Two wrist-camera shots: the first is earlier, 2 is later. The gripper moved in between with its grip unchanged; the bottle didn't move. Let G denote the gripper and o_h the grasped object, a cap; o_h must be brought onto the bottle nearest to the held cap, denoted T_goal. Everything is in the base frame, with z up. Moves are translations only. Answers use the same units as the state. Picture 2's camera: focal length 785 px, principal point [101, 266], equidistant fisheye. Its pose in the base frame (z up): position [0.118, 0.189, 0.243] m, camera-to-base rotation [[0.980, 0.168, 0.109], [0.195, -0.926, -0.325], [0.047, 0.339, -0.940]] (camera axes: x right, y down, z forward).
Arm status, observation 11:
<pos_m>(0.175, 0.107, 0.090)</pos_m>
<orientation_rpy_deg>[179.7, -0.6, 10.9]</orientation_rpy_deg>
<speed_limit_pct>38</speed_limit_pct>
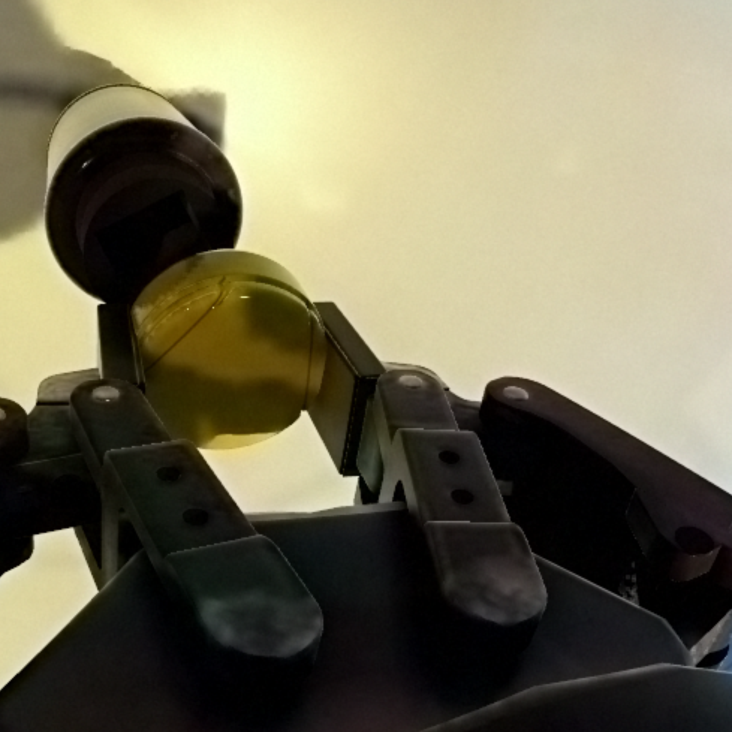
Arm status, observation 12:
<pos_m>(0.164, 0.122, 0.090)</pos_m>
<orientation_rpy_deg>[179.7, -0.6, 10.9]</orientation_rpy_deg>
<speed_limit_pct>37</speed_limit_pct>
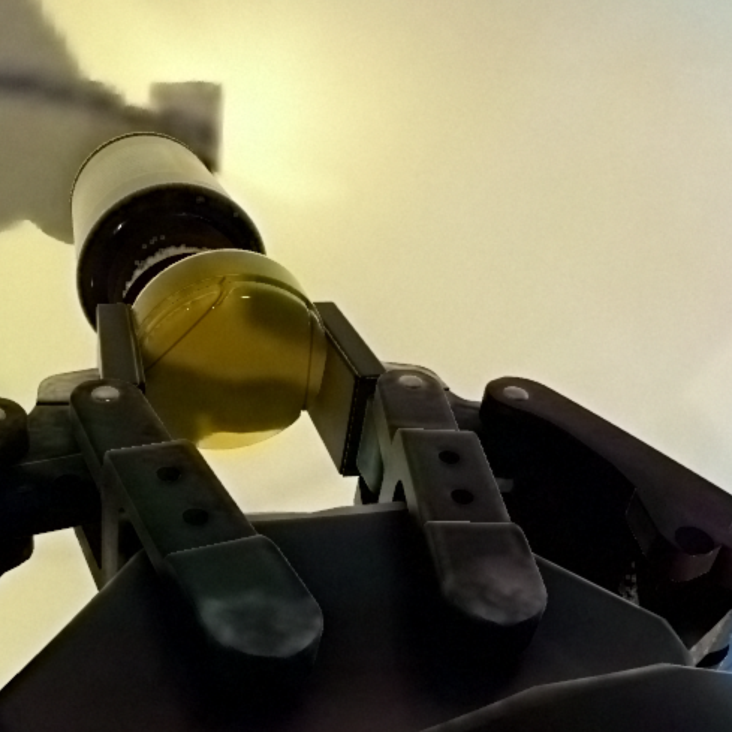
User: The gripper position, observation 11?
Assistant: (0.175, 0.107, 0.090)
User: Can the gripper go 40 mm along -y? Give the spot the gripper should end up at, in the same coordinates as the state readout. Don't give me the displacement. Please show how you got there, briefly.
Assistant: Now at (0.164, 0.122, 0.090)
Move by (0.000, -0.040, 0.000)
x: 0.164 + 0.000 = 0.164
y: 0.122 - 0.040 = 0.082
z: 0.090 + 0.000 = 0.090
Final answer: (0.164, 0.082, 0.090)
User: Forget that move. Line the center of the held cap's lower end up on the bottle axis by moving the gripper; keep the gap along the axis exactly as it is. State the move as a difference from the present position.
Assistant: (-0.004, -0.003, 0.000)
